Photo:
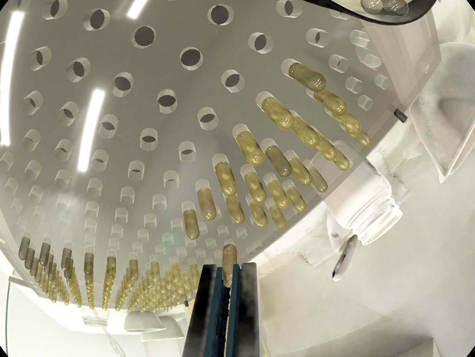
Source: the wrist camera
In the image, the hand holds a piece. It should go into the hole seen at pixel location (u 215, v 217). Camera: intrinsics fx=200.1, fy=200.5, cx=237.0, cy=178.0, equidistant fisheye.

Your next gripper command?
Tilt the piece's tail end 16° right and 3° to the far side, pivoting on its leading end. Move the piece 2.8 mm left and 7.9 mm to the far side. Then guide it straight in.
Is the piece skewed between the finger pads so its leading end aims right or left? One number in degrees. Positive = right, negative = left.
-2
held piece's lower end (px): [229, 244]
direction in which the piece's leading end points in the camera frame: [-0.02, -0.71, 0.71]
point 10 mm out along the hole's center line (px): [220, 233]
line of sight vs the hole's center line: 57°
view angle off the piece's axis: 64°
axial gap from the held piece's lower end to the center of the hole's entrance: 21.0 mm
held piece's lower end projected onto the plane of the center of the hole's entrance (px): [218, 207]
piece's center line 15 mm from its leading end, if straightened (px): [240, 275]
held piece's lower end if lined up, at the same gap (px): [226, 252]
